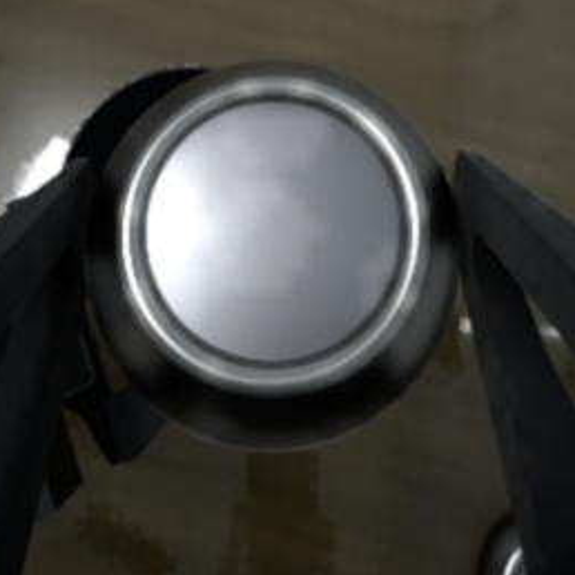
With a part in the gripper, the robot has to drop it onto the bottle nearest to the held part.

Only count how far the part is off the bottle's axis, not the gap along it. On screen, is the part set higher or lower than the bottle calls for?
lower
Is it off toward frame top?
No
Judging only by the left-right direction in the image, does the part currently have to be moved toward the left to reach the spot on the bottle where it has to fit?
Yes
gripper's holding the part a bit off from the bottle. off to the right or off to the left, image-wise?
to the right
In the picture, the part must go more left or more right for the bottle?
More left
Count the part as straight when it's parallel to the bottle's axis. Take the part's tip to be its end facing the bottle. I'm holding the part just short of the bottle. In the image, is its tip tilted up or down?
Down
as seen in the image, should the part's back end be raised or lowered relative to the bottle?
it should be lowered.
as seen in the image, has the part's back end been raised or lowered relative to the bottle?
it's been raised.
